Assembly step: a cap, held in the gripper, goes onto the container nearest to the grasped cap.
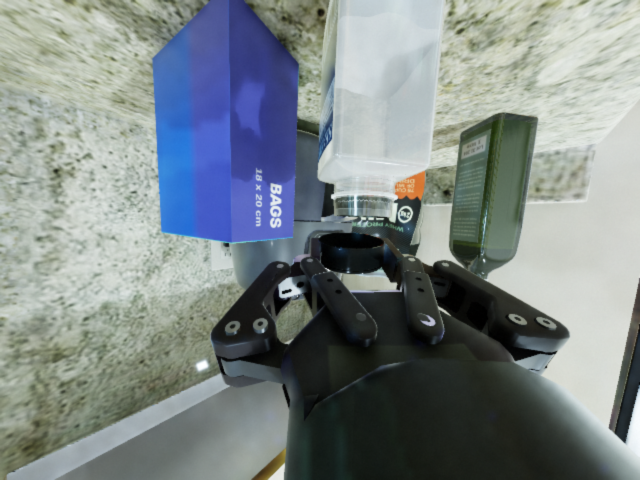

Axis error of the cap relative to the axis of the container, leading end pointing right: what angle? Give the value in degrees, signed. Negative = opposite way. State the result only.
0

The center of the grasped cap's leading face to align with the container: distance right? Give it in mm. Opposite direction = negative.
8

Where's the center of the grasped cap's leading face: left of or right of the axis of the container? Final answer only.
Left

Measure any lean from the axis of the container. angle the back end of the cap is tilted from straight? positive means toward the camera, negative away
-10°

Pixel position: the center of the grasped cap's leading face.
(350, 239)

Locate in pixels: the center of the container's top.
(361, 216)

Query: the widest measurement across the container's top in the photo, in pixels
57 px

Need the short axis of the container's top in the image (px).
2 px

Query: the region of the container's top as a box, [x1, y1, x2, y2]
[334, 215, 391, 217]

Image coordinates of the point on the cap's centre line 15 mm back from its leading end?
(349, 256)

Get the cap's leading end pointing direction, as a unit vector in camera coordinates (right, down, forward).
[0.01, -0.97, -0.26]

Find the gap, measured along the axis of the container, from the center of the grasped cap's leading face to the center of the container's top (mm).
20 mm

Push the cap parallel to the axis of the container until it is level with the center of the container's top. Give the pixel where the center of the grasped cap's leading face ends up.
(352, 215)

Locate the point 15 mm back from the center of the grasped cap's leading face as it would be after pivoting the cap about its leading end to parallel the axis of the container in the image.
(349, 257)

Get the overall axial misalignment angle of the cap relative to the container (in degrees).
10 degrees

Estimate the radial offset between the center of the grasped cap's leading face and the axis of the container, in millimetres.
14 mm
